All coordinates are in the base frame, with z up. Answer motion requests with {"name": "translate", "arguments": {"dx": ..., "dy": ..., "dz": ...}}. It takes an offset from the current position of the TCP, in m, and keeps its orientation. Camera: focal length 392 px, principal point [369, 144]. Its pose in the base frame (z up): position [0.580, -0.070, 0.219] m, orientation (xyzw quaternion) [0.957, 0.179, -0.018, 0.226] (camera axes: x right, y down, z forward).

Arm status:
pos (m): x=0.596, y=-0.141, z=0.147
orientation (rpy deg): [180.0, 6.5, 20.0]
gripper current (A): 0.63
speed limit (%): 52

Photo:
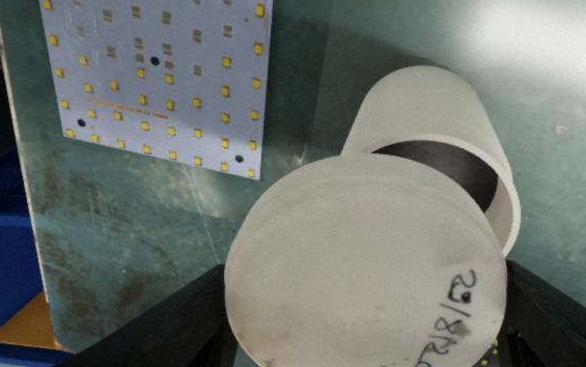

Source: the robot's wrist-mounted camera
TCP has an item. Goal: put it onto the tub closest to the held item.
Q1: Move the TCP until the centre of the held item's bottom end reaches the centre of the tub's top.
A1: {"name": "translate", "arguments": {"dx": 0.012, "dy": 0.007, "dz": -0.016}}
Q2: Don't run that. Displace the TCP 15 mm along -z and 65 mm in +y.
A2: {"name": "translate", "arguments": {"dx": 0.000, "dy": 0.065, "dz": -0.015}}
